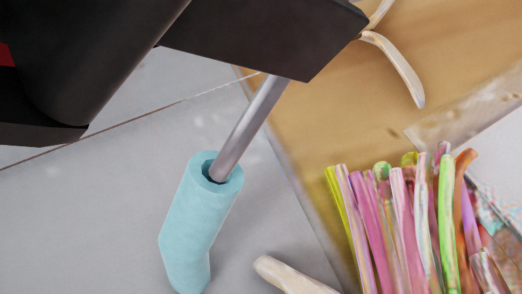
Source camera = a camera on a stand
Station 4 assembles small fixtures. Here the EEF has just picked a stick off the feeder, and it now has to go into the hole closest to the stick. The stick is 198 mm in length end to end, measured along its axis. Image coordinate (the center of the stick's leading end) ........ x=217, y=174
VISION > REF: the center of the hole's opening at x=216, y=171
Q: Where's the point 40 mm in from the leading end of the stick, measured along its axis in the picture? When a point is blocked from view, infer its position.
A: x=269, y=93

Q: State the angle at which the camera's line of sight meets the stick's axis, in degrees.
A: 44 degrees

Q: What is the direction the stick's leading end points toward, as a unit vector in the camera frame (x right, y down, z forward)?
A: [-0.42, 0.62, 0.67]

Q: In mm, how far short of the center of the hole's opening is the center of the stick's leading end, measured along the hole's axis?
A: 3.0 mm

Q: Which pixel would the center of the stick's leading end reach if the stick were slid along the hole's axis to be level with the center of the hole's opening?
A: x=215, y=180

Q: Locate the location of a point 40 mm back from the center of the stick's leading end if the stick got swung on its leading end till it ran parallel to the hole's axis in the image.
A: x=259, y=84

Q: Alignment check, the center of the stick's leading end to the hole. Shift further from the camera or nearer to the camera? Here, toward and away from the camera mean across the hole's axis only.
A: Further

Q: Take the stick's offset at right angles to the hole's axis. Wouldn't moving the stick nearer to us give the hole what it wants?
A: No

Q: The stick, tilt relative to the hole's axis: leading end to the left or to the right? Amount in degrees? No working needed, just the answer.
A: Left, 5 degrees

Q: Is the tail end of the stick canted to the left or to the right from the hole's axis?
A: Right

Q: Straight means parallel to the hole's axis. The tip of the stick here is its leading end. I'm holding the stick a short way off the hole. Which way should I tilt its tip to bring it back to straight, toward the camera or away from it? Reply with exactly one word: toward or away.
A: toward

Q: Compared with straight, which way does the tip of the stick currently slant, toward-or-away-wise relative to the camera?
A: Away from the camera
